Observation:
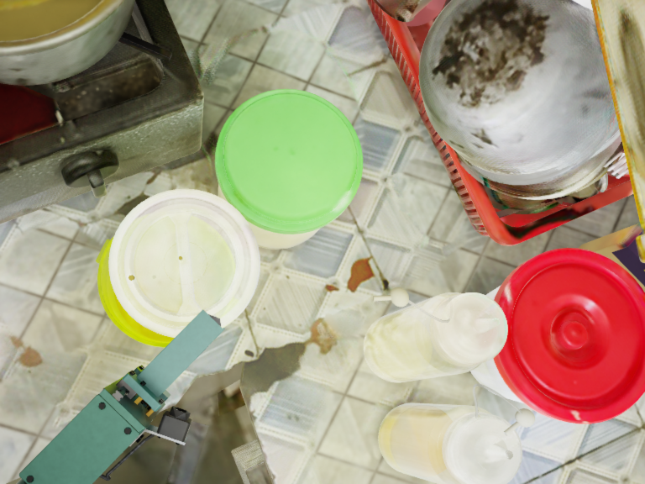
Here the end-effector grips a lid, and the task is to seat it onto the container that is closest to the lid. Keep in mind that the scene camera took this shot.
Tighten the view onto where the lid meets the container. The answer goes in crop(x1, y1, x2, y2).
crop(0, 134, 350, 484)
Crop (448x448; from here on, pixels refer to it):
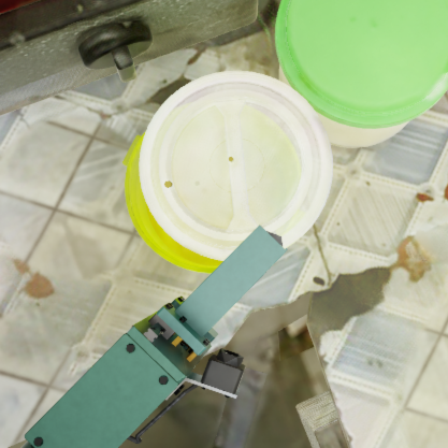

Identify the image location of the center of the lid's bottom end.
[238, 166]

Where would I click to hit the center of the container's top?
[214, 184]

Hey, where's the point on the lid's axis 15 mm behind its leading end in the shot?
[236, 165]

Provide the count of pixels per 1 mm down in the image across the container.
1.4

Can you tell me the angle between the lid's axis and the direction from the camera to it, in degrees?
6

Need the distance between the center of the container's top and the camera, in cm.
73.0 cm

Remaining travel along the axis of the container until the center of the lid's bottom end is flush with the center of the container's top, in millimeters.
Can't tell exactly when looking along the axis: probably 0 to 52 mm. A side view would help.

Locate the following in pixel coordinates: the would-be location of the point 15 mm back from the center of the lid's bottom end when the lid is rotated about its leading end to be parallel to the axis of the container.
[238, 163]

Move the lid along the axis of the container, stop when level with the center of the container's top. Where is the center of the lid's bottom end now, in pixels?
[238, 172]

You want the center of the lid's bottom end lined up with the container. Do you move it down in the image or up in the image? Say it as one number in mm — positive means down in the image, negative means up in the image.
8.5

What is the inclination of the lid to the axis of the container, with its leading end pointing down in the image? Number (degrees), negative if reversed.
-5

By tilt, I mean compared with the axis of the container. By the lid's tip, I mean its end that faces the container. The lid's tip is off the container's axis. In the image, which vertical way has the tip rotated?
Up

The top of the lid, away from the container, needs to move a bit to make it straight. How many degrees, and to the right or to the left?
4° to the right

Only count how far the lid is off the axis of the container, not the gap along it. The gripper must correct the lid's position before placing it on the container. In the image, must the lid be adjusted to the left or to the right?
To the left

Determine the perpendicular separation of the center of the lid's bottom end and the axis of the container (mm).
18.1
